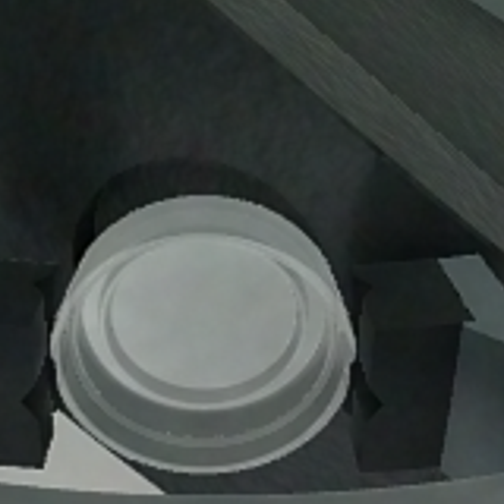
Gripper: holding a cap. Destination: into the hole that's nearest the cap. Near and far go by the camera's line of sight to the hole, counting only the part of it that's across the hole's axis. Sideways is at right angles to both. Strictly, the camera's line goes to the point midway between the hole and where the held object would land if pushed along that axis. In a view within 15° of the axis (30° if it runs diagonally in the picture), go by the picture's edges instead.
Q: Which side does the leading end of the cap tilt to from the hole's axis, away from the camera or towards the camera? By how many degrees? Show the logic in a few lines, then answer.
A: Leading end at (203, 311)
10 mm back along its center line: (202, 356)
If it were straight, that would be at (179, 358)
The difference has a component of 10.3 px towards the camera
At about 6.91 px/mm, that's 10.3 / 6.91 = 1.5 mm
Its tail end leans asin(1.5 / 10) = 9° that way, so its leading end points away from the camera
Final answer: 9 degrees away

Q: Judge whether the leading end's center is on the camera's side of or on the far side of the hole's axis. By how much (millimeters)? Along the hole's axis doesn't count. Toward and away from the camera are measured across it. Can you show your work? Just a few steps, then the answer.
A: Leading end at (203, 311), hole at (196, 277)
Gap along the axis ≈ 4.3 mm
Pushed straight in, it lands at (213, 293)
Its miss has a component of 6.3 px away from the camera
Scale that way ≈ 6.54 px/mm
Offset = 6.3 / 6.54 = 1.0 mm
Final answer: 1.0 mm to the far side

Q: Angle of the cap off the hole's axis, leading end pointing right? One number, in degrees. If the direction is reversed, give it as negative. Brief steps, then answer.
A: Leading end at (203, 311)
10 mm back along its center line: (202, 356)
If it were straight, that would be at (179, 358)
The difference has a component of 19.7 px right
At about 9.29 px/mm, that's 19.7 / 9.29 = 2.1 mm
Its tail end leans asin(2.1 / 10) = 12° that way, so its leading end points left
Final answer: -12
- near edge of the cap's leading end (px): (257, 202)
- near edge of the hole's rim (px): (249, 174)
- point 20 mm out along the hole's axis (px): (142, 370)
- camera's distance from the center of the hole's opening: 10.4 cm
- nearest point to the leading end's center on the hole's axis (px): (186, 295)
